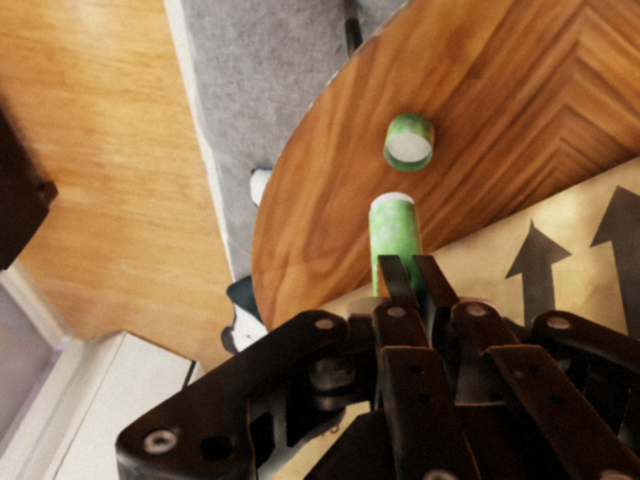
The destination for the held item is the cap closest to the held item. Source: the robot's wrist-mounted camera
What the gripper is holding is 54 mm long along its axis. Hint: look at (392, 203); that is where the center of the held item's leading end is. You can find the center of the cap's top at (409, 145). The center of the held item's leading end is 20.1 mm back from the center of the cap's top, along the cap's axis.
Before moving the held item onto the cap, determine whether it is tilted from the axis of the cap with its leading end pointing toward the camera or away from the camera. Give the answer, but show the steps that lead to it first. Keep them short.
If it were straight, the held item would be seen about 45° from end-on
It's seen about 55° from end-on
Its back end leans 55 - 45 = 10° away from the camera, so its leading end points toward the camera
Answer: toward
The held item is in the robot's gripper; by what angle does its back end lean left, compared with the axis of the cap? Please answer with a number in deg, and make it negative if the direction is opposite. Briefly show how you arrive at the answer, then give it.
Leading end at (392, 203)
20 mm back along its center line: (396, 249)
If it were straight, that would be at (385, 242)
The difference has a component of 12.5 px right
At about 2.85 px/mm, that's 12.5 / 2.85 = 4.4 mm
Its back end leans asin(4.4 / 20) = 13° that way, so its leading end points left
Answer: -13
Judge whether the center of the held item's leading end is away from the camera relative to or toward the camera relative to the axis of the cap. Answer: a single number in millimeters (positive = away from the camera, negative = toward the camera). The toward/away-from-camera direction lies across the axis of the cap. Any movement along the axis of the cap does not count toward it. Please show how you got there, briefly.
Leading end at (392, 203), cap at (409, 145)
Gap along the axis ≈ 20.1 mm
Pushed straight on, it lands at (398, 168)
Its miss has a component of 24.6 px away from the camera
Scale that way ≈ 2.0 px/mm
Offset = 24.6 / 2.0 = 12.3 mm
Answer: +12.3
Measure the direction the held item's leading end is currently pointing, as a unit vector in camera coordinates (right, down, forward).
[-0.01, -0.86, 0.51]
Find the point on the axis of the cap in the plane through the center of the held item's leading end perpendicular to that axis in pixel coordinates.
(403, 180)
